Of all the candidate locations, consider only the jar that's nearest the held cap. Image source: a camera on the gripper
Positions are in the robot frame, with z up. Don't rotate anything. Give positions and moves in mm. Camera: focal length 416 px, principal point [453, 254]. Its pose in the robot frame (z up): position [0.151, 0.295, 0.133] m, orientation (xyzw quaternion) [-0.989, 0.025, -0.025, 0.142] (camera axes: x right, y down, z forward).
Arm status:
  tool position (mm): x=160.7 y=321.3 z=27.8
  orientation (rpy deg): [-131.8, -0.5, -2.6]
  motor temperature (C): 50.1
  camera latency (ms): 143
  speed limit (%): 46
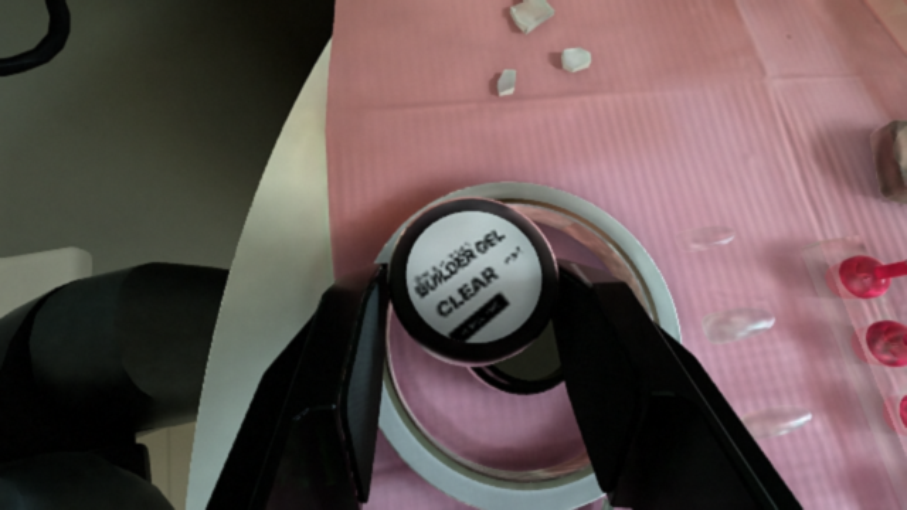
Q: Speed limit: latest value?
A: 46%
